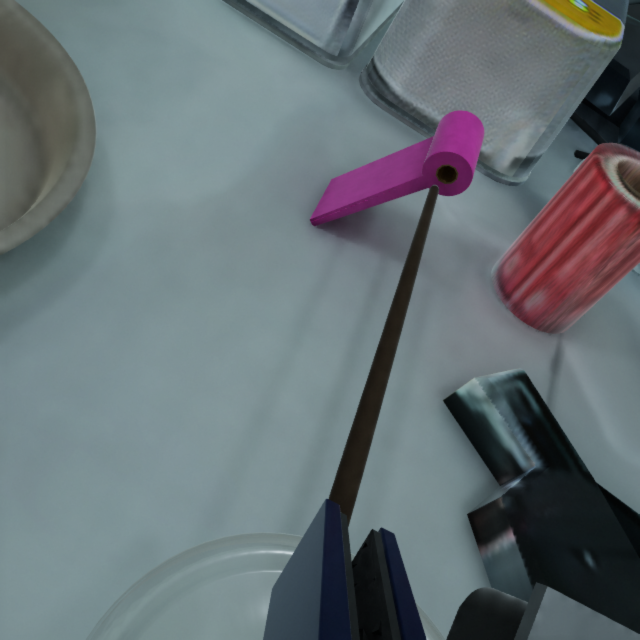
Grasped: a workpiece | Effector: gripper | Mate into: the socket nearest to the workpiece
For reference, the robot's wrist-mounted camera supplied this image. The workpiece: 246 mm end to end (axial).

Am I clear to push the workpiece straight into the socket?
Not yet. Shift the workpiece 3.0 mm right and 6.4 mm to the near side. Then guide it straight in.
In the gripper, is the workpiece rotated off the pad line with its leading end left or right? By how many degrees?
0 degrees
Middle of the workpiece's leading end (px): (434, 187)
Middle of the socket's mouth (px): (446, 174)
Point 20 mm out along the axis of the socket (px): (438, 199)
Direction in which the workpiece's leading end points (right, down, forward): [0.26, -0.64, 0.72]
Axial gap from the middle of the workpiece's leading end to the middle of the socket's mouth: 2.5 mm
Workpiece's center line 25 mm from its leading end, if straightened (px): (423, 220)
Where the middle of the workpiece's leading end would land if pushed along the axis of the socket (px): (435, 184)
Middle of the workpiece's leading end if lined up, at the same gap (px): (446, 177)
